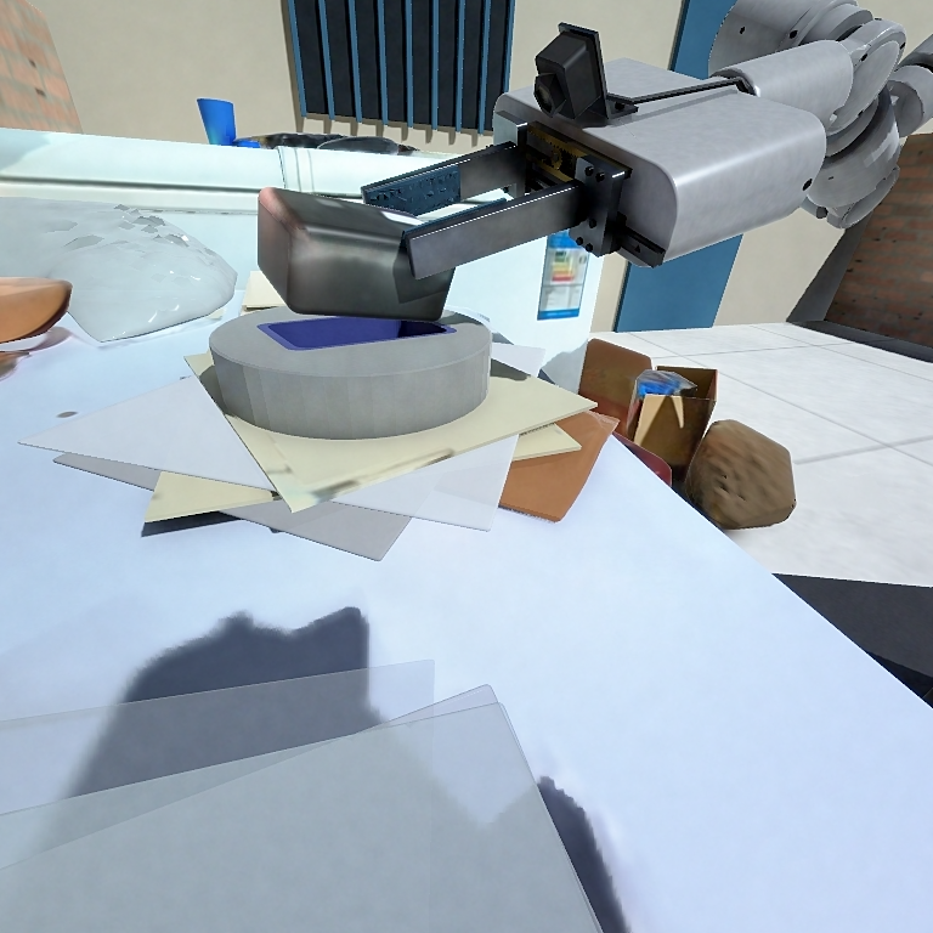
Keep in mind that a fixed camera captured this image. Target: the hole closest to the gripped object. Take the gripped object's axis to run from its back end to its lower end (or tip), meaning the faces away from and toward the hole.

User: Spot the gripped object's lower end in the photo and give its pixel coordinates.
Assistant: (352, 299)
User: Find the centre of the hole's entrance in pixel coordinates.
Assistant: (359, 328)
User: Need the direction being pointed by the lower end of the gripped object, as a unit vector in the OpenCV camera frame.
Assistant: [-0.31, 0.71, 0.63]
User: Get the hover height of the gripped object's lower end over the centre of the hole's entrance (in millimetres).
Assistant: 15.5 mm
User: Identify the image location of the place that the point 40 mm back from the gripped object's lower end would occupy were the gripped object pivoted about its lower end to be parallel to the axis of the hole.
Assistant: (345, 211)
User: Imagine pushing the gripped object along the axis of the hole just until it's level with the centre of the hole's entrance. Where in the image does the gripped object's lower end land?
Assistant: (355, 329)
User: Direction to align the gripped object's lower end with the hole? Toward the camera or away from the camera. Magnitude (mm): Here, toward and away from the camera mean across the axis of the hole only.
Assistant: Can't tell exactly from this view: somewhere between 0.0 mm and 11.0 mm away. A closer look or another angle would help.
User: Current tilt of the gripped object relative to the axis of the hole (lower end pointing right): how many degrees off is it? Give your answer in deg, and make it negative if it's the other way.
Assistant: -12.9
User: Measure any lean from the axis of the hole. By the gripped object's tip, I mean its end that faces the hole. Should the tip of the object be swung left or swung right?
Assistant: It should be swung right.
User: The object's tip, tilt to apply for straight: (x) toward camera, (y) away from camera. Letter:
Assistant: x
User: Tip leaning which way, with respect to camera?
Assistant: Away from the camera.
